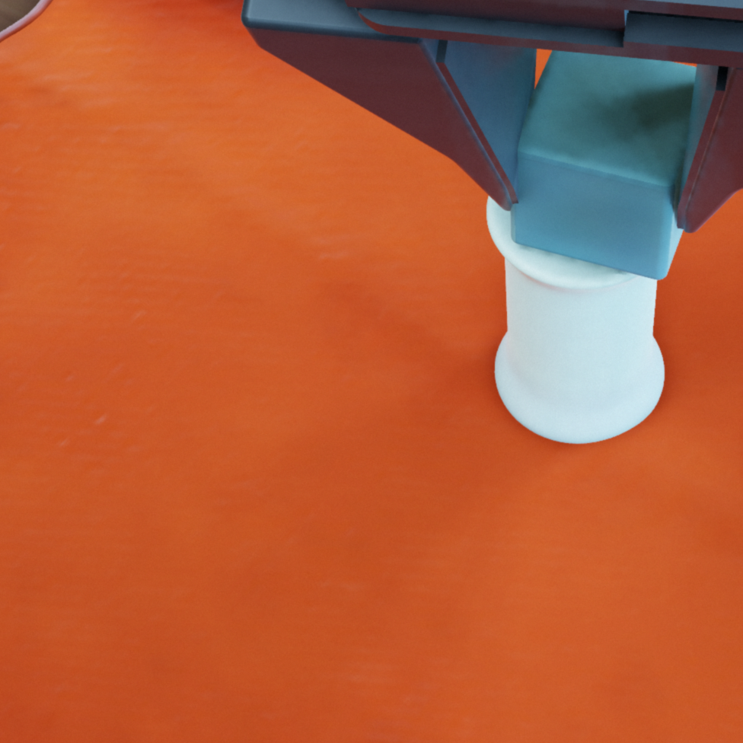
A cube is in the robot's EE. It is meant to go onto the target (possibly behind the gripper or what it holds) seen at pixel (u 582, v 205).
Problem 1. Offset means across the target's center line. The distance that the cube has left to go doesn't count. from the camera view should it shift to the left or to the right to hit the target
to the left
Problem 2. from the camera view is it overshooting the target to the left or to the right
to the right
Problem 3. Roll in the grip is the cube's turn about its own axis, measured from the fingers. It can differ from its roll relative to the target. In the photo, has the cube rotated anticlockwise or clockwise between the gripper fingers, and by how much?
It has rotated 9° clockwise between the fingers.
